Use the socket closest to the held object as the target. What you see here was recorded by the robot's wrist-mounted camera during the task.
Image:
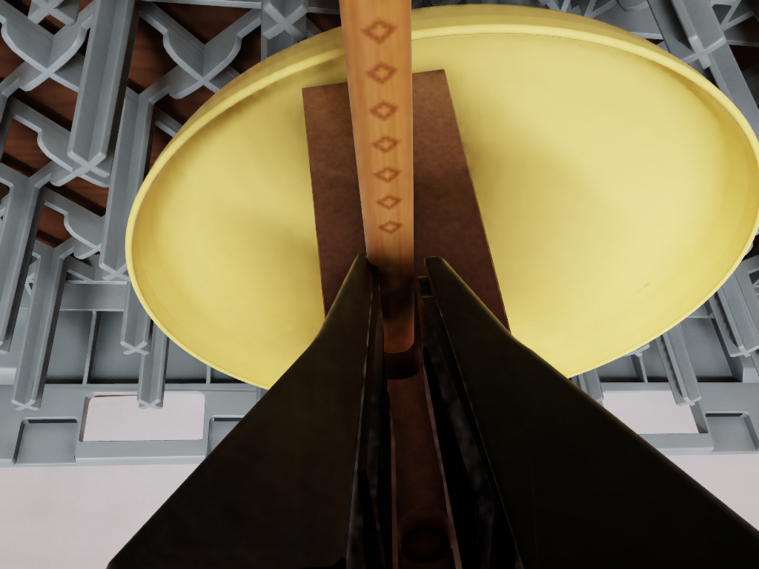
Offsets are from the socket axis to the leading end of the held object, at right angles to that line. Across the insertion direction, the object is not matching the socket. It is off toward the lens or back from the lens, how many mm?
Back from the lens, 2.5 mm.
